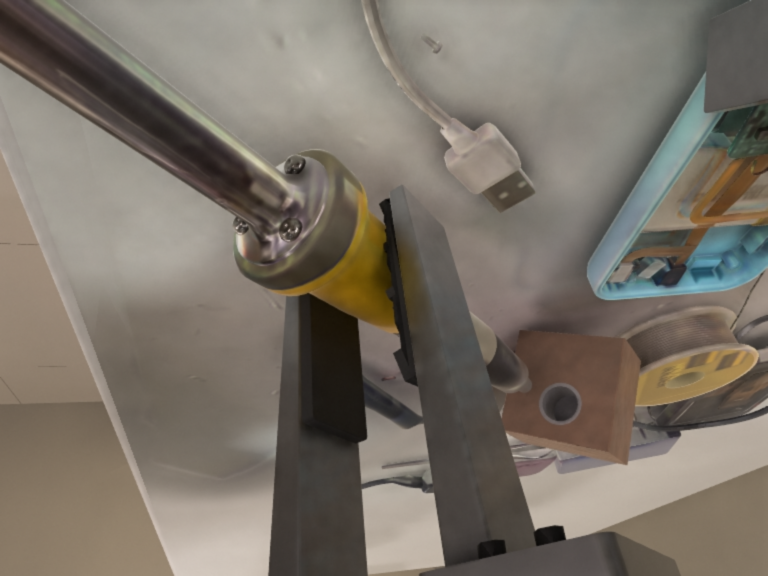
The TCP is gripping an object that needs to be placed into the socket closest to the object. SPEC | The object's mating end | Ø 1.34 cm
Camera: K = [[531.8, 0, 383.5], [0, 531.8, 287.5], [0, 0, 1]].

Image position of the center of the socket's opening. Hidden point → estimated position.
(559, 403)
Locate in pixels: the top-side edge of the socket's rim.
(557, 386)
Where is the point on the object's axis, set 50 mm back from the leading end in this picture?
(464, 342)
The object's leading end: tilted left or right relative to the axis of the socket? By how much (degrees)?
Right, 0.6°
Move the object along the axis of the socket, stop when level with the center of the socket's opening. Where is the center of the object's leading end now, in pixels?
(540, 396)
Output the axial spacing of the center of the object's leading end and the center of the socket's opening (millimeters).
17.7 mm
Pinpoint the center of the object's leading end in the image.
(524, 385)
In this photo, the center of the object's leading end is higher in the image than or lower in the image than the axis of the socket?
Higher
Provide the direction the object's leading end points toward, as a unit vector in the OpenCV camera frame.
[0.57, 0.40, 0.72]
